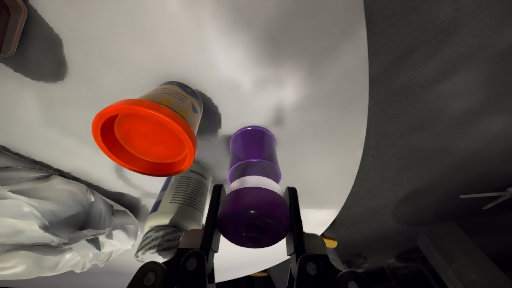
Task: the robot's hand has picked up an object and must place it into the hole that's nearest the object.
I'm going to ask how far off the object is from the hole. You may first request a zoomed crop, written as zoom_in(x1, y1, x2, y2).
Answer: zoom_in(190, 120, 320, 250)
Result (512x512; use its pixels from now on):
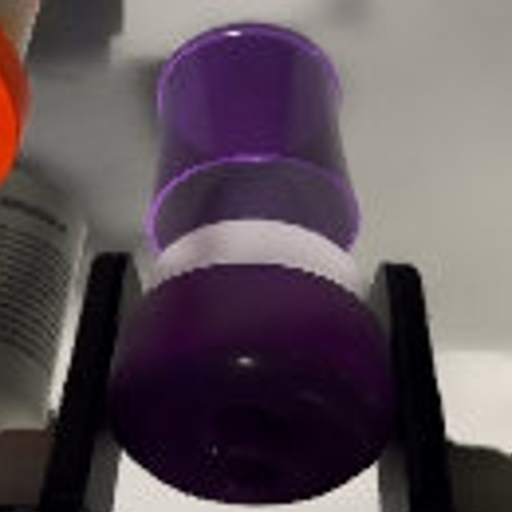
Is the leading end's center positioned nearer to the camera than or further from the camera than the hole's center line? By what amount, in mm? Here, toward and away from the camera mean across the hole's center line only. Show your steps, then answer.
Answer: Leading end at [255, 296], hole at [254, 229]
Gap along the axis ≈ 15.7 mm
Pushed straight in, it lands at [252, 229]
Its miss has a component of 0.3 px nearer to the camera
Scale that way ≈ 3.11 px/mm
Offset = 0.3 / 3.11 = 0.1 mm
Final answer: Nearer, 0.1 mm
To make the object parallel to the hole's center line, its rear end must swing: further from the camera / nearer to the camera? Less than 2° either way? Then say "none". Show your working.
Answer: If it were straight, the object would be seen about 57° from end-on
It's seen about 52° from end-on
Its rear end leans 57 - 52 = 5° nearer to the camera, so its leading end points further from the camera
Final answer: Further
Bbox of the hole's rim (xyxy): [153, 159, 354, 287]
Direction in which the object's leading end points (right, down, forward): [0.03, -0.56, 0.83]
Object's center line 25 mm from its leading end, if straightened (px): [261, 438]
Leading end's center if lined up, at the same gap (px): [257, 296]
